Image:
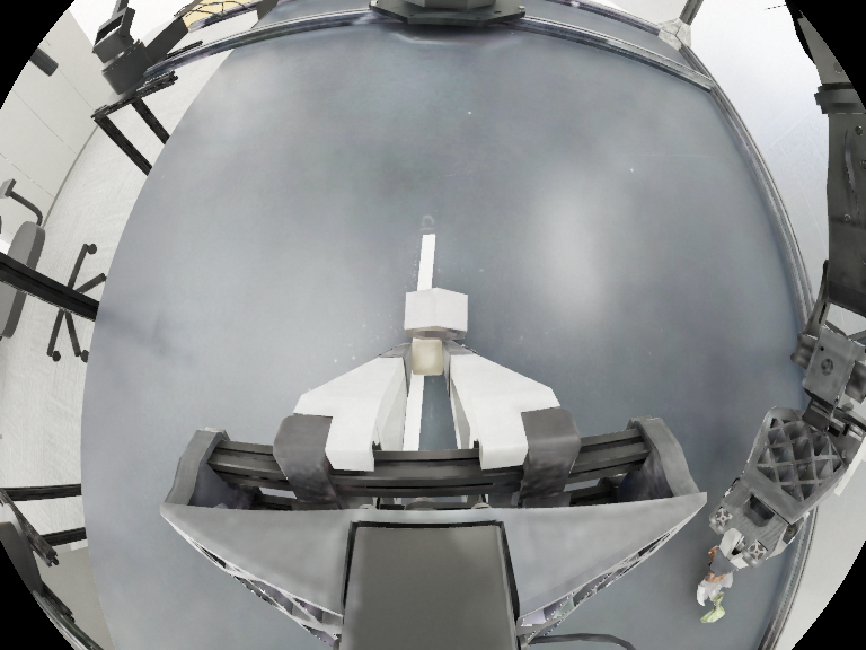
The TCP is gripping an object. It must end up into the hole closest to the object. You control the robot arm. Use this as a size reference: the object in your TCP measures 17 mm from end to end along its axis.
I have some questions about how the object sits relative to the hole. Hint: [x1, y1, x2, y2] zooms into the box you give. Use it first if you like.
[360, 310, 480, 430]
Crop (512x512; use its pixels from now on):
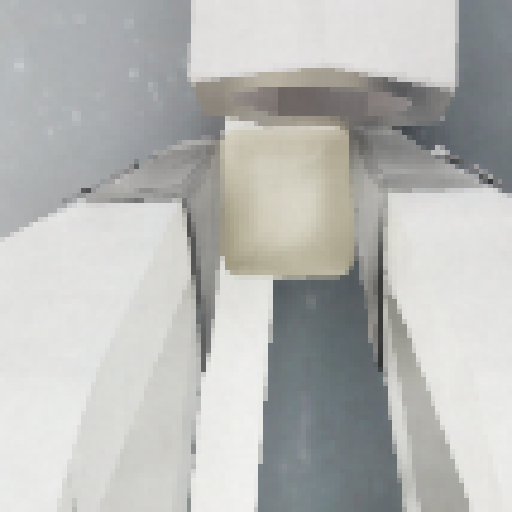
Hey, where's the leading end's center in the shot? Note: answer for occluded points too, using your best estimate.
(285, 130)
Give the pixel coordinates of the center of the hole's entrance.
(321, 103)
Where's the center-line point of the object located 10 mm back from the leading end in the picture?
(287, 214)
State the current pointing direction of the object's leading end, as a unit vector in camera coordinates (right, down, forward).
[-0.03, -0.97, 0.25]
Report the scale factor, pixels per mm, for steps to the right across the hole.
8.8
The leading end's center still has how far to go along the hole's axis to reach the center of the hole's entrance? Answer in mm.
2 mm
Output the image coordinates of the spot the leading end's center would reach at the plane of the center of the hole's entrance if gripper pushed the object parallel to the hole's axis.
(286, 117)
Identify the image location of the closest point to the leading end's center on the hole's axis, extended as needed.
(321, 116)
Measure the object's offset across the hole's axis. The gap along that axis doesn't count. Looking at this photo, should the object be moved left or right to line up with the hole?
It should be moved right.
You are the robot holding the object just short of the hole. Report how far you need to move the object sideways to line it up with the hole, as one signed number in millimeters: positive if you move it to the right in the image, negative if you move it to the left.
+4 mm
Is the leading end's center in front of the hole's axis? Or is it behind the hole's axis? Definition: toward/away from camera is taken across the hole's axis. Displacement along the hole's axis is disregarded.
behind
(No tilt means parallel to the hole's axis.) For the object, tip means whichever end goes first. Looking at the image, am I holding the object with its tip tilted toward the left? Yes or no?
Yes
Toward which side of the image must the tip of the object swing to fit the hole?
Right
